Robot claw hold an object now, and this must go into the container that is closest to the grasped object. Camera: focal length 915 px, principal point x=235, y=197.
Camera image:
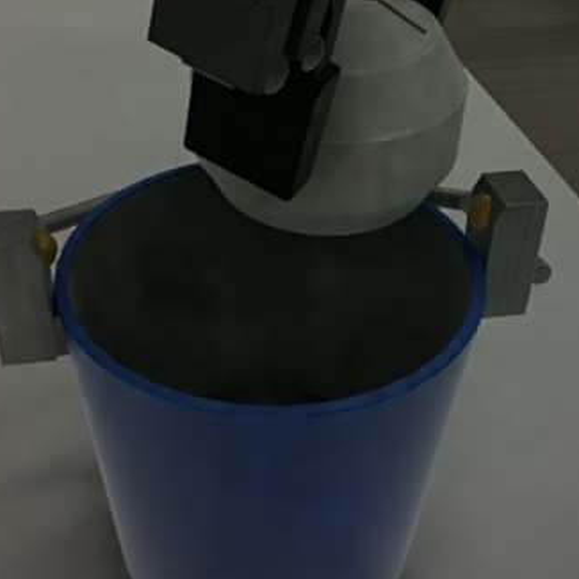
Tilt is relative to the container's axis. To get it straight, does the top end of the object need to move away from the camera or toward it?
Away
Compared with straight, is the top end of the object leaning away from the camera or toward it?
Toward
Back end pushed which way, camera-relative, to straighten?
Away from the camera.
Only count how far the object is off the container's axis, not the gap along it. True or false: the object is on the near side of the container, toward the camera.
False
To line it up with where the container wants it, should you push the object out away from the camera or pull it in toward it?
Pull in
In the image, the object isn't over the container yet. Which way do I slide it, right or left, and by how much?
Left, 8 mm
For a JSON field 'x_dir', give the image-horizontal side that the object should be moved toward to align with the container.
left
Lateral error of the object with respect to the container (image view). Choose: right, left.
Right
